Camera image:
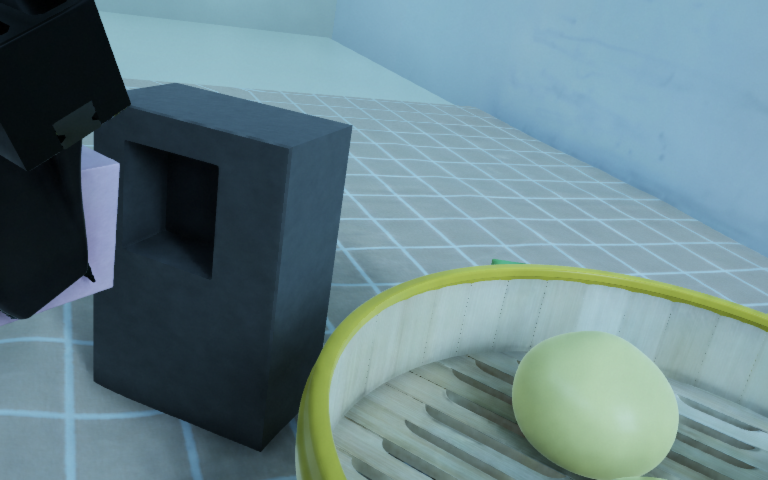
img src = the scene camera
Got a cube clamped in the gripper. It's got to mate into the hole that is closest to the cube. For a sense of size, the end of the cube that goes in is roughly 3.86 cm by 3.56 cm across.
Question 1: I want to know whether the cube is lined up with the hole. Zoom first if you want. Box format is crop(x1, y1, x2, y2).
crop(0, 60, 320, 380)
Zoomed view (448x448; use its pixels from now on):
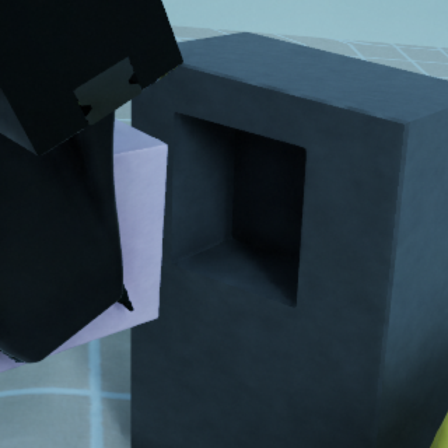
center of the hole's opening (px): (235, 210)
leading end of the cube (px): (108, 202)
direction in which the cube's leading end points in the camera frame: [0.53, -0.23, 0.82]
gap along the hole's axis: 36.0 mm
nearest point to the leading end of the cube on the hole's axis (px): (125, 254)
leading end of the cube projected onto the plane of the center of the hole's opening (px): (222, 165)
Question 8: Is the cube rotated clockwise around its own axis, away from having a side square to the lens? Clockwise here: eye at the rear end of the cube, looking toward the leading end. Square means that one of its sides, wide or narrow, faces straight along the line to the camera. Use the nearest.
yes
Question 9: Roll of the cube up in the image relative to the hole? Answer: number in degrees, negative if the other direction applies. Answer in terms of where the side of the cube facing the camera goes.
-4
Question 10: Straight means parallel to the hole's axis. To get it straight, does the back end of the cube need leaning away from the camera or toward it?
Toward the camera
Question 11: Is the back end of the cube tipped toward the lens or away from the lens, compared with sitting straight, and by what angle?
Away from the lens, 9°
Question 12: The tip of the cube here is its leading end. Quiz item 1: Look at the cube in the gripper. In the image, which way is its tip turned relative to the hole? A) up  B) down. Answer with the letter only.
B
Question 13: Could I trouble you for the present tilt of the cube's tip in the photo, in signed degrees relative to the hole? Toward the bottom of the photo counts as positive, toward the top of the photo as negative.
+6°
